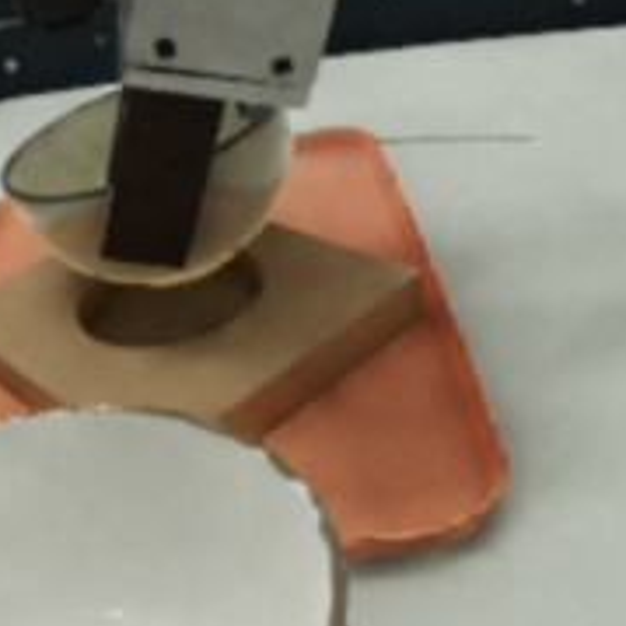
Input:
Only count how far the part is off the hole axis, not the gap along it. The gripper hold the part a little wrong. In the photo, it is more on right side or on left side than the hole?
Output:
Right side
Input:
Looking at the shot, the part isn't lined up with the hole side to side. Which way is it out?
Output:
Right
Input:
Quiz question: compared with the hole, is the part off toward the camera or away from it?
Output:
Away from it
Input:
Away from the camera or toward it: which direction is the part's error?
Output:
Away from the camera.
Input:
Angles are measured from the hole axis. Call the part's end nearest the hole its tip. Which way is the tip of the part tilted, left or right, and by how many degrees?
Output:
Right, 5 degrees
